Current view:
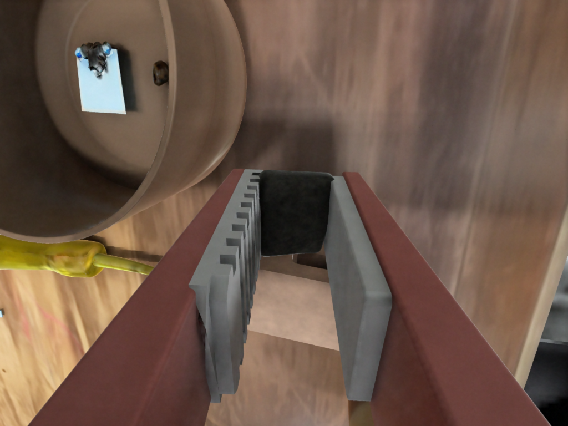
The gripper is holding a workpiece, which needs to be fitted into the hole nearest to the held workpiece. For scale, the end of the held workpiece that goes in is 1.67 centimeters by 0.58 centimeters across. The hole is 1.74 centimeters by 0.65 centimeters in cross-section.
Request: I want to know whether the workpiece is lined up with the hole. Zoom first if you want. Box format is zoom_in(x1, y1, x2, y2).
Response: zoom_in(200, 156, 470, 426)
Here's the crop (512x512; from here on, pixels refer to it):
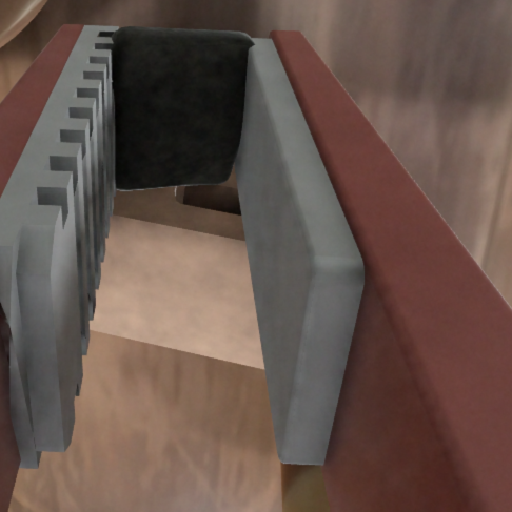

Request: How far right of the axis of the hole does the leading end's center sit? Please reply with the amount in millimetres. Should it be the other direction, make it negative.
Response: -8.7

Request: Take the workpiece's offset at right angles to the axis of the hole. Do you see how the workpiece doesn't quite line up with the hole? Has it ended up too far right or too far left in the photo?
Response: It's ended up too far left.

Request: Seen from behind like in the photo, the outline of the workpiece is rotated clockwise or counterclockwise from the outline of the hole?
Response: counterclockwise

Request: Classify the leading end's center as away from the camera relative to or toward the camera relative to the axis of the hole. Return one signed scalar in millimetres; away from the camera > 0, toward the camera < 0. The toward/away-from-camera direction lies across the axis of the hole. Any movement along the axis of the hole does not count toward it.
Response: -12.2

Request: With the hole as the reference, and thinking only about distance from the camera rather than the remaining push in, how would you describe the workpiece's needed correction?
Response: Further from the camera

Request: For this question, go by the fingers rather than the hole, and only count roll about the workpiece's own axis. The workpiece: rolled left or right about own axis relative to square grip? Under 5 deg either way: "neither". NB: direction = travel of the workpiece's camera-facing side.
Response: Right

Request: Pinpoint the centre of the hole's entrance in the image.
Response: [229, 199]

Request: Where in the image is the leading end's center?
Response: [169, 182]

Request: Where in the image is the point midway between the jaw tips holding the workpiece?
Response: [178, 102]

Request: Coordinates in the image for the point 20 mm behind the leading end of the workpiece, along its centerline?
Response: [187, 44]

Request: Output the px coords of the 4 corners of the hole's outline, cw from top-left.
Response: [178, 177], [285, 197], [284, 224], [171, 202]

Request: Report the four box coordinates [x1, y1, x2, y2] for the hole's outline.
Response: [171, 177, 285, 224]

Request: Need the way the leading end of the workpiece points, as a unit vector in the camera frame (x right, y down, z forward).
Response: [-0.09, 0.85, 0.53]

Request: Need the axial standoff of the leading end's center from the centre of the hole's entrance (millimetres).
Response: 10.8 mm

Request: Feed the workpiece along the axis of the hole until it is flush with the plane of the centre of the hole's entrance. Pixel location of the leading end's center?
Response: [162, 243]

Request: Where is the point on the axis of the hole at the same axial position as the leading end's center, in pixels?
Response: [239, 142]
